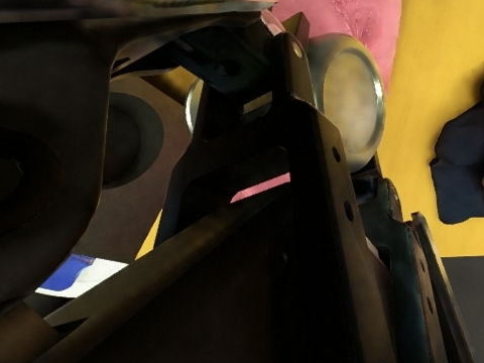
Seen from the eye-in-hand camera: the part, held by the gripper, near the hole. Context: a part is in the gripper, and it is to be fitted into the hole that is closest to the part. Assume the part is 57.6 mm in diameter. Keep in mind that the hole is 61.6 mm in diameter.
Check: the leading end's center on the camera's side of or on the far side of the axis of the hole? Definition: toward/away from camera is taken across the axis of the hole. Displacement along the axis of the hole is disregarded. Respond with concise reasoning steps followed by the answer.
Leading end at (236, 108), hole at (113, 138)
Gap along the axis ≈ 86.1 mm
Pushed straight in, it lands at (159, 129)
Its miss has a component of 45.9 px away from the camera
Scale that way ≈ 1.66 px/mm
Offset = 45.9 / 1.66 = 27.7 mm
So: far side
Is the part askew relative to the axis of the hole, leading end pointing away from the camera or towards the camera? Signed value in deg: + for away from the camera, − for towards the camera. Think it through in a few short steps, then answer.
If it were straight, the part would be seen about 41° from end-on
It's seen about 30° from end-on
Its tail end leans 41 - 30 = 11° towards the camera, so its leading end points away from the camera
So: 11
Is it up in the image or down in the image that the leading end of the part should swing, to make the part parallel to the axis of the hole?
down
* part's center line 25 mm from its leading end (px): (262, 106)
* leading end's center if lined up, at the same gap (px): (191, 115)
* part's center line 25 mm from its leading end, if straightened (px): (268, 99)
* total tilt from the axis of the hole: 13°
